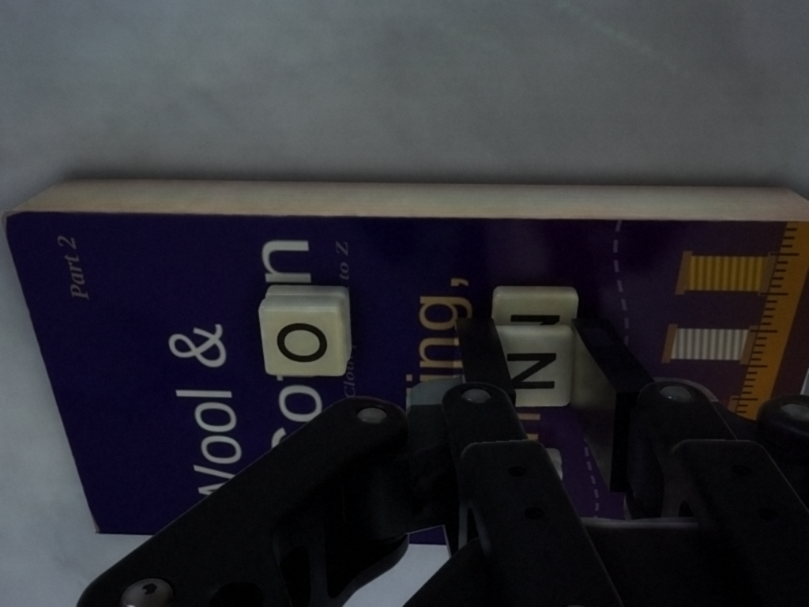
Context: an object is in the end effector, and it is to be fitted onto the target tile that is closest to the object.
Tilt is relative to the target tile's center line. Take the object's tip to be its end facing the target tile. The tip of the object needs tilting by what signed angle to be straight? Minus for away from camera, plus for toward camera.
+9°
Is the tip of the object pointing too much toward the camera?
No
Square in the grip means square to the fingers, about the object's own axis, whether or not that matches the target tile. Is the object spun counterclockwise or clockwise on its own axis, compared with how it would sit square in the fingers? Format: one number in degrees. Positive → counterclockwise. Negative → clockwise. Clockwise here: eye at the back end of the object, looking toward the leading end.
1
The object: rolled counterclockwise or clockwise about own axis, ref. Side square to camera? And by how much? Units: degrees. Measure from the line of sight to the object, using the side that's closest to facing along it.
20° clockwise
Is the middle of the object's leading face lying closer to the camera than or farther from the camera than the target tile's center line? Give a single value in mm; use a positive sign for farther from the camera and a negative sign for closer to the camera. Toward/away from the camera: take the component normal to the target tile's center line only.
6.9
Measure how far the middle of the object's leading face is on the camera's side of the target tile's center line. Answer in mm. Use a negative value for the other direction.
-6.9
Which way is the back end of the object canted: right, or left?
It's canted right.
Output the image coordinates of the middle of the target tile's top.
x=534, y=331
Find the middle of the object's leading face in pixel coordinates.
x=528, y=362
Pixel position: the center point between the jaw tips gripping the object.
x=528, y=358
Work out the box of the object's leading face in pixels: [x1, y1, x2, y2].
[486, 324, 571, 399]
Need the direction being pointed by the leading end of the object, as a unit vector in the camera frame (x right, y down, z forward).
[0.00, -0.35, 0.94]
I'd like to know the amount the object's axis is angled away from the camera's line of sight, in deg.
26
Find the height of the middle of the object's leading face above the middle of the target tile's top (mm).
2.2
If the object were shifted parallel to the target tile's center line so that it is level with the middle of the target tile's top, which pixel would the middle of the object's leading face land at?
x=527, y=357
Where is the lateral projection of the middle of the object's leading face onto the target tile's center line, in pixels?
x=535, y=336
